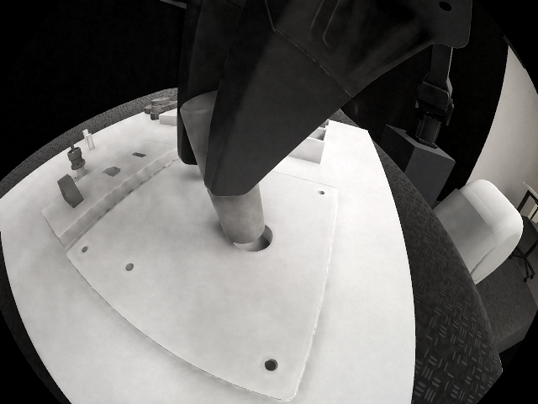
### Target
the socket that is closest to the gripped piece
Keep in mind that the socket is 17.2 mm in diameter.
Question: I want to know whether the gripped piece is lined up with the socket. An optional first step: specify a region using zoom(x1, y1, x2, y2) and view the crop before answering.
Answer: zoom(170, 170, 290, 290)
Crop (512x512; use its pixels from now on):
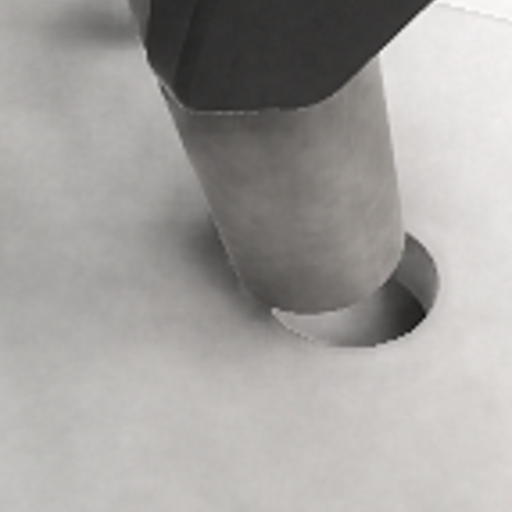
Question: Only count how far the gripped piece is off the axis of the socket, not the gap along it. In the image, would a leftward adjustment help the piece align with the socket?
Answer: No
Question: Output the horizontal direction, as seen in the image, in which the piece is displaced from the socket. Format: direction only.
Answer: left
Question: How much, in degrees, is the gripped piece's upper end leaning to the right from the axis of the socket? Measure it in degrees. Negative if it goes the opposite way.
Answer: -9
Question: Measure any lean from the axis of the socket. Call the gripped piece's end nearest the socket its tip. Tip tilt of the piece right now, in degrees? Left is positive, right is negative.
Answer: -9°
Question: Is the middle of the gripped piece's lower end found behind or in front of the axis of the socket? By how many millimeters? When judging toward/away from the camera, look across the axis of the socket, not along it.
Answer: 1.8 mm in front
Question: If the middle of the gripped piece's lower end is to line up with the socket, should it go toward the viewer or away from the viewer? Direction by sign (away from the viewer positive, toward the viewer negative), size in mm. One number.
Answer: 1.8
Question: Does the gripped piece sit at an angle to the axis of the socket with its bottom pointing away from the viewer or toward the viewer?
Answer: away
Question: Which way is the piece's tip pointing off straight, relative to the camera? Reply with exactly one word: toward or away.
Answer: away
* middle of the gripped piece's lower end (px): [318, 242]
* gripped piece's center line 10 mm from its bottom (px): [298, 170]
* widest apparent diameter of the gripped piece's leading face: 174 px
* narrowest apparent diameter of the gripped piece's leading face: 138 px
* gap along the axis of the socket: 6.6 mm
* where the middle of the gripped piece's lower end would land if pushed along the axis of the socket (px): [318, 289]
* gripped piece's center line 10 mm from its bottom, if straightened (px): [318, 158]
